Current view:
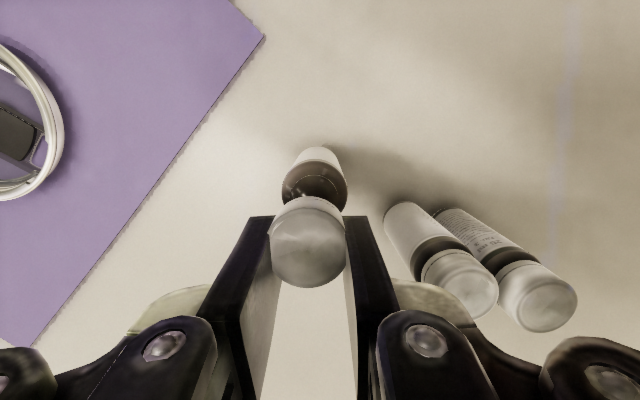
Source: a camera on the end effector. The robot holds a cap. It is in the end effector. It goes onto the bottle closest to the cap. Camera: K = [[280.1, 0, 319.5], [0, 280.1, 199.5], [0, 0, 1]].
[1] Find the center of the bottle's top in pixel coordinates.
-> (313, 201)
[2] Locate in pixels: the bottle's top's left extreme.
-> (289, 199)
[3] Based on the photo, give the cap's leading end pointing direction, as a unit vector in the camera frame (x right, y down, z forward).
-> [0.01, -0.22, 0.98]
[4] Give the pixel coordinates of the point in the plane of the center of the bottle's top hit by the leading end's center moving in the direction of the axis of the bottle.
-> (311, 217)
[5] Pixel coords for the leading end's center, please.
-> (309, 232)
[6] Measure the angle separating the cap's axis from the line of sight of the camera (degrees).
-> 19 degrees
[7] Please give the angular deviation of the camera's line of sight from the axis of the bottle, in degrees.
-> 16 degrees
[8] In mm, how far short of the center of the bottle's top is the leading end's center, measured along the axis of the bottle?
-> 12 mm
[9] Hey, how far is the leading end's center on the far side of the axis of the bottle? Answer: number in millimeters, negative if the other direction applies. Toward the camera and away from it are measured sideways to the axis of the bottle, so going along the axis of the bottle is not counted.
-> 6
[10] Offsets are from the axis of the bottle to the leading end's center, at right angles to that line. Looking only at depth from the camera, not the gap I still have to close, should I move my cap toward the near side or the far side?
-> Toward the near side.
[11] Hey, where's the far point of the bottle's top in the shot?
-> (311, 224)
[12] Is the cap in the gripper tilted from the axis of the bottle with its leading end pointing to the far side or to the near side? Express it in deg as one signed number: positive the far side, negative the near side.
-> 3
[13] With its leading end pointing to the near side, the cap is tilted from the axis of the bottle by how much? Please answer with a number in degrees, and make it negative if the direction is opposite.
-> -3
